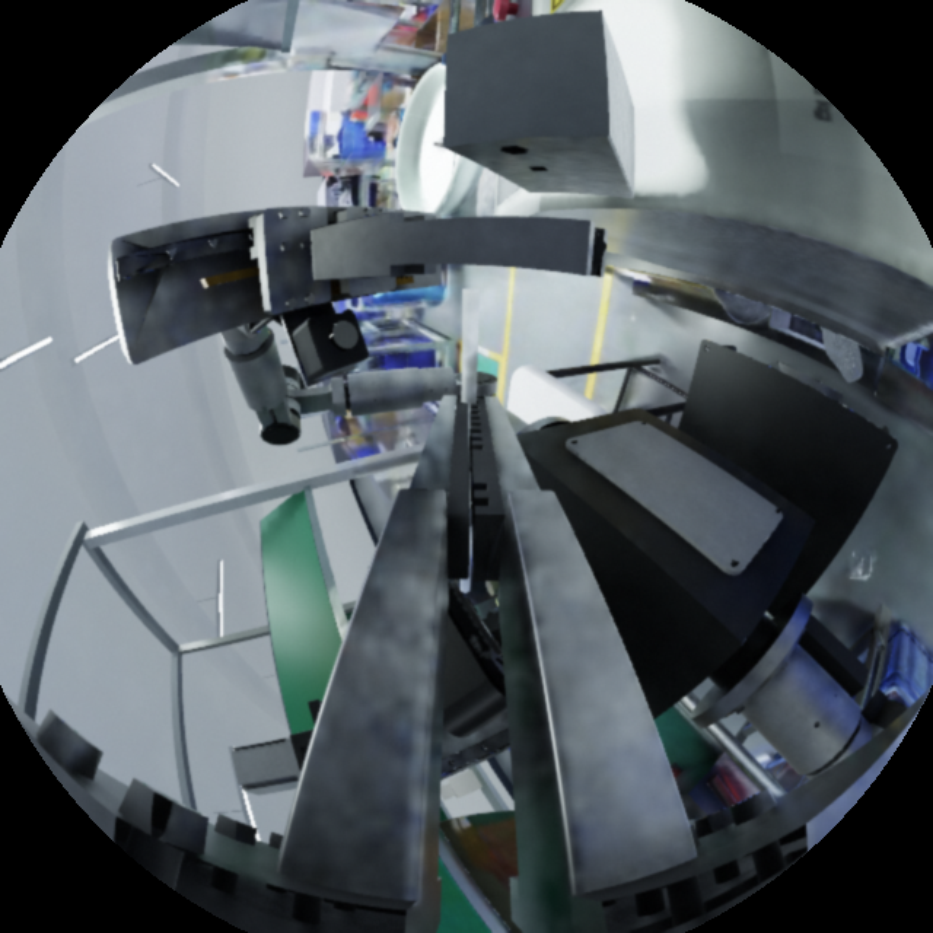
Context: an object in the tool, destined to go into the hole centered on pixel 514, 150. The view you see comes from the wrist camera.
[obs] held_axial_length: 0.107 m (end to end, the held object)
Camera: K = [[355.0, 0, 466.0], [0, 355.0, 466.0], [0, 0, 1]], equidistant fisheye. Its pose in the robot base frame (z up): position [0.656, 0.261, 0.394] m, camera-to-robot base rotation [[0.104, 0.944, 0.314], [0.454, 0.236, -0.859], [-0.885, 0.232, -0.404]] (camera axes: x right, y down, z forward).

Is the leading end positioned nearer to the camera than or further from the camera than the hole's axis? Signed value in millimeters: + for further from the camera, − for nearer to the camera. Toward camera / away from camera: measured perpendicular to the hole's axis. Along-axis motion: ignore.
-0.8
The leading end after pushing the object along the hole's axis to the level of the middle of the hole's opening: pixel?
[474, 147]
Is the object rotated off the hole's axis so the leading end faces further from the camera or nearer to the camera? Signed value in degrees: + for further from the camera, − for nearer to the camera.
-2
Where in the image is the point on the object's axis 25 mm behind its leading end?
[469, 388]
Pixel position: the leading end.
[471, 289]
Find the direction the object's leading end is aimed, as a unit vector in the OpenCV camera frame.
[0.01, -0.83, -0.56]
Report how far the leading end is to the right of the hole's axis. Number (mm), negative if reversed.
-8.8
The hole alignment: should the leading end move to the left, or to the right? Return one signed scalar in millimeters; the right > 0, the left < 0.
8.8
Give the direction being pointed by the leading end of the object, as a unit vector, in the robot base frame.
[-0.96, 0.29, 0.02]
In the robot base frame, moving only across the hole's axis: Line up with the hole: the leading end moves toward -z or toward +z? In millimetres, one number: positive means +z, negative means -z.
-8.0
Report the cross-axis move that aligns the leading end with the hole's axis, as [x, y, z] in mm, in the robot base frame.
[1.0, 3.8, -8.0]
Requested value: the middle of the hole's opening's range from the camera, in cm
9.0 cm
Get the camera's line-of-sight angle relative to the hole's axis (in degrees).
71
